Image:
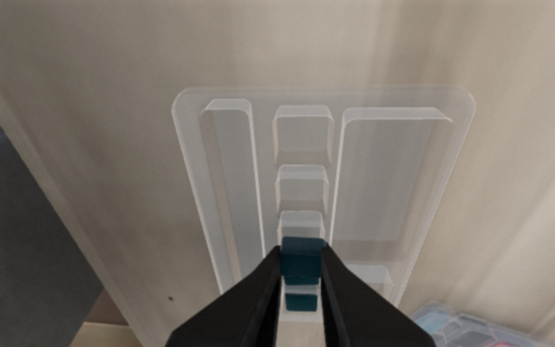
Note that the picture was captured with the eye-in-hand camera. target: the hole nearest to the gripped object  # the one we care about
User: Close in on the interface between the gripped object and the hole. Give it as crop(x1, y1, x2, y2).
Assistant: crop(250, 200, 350, 300)
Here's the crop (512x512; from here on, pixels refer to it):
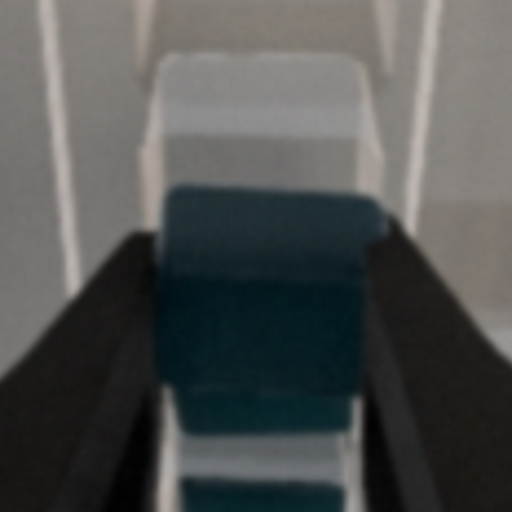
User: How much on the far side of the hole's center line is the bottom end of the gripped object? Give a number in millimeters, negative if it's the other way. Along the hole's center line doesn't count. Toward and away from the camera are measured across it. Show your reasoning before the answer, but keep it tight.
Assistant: Leading end at (265, 247), hole at (260, 223)
Gap along the axis ≈ 1.2 mm
Pushed straight in, it lands at (265, 237)
Its miss has a component of 13.9 px further from the camera
Scale that way ≈ 6.94 px/mm
Offset = 13.9 / 6.94 = 2.0 mm
Answer: +2.0
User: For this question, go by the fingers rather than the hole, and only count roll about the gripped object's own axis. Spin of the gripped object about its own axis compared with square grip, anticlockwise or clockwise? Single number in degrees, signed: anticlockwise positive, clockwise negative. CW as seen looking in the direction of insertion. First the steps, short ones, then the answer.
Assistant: Across its leading end, its midline runs from (159, 240) to (372, 254)
Square in the fingers, that would run from (159, 247) to (372, 247)
So it's rolled about 6° clockwise
Answer: -6
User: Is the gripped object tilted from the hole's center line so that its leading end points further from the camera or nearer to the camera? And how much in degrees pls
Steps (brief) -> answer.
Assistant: Leading end at (265, 247)
10 mm back along its center line: (266, 340)
If it were straight, that would be at (266, 337)
The difference has a component of 2.7 px further from the camera
At about 6.89 px/mm, that's 2.7 / 6.89 = 0.4 mm
Its back end leans asin(0.4 / 10) = 2° that way, so its leading end points nearer to the camera
Answer: Nearer, 2 deg
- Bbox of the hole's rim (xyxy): [139, 135, 387, 304]
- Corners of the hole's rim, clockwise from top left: (139, 135), (387, 141), (371, 304), (146, 297)
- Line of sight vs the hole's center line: 50 deg
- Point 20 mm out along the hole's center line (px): (261, 413)
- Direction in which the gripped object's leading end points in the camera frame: [0.06, -0.63, 0.78]
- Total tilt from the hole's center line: 2 deg
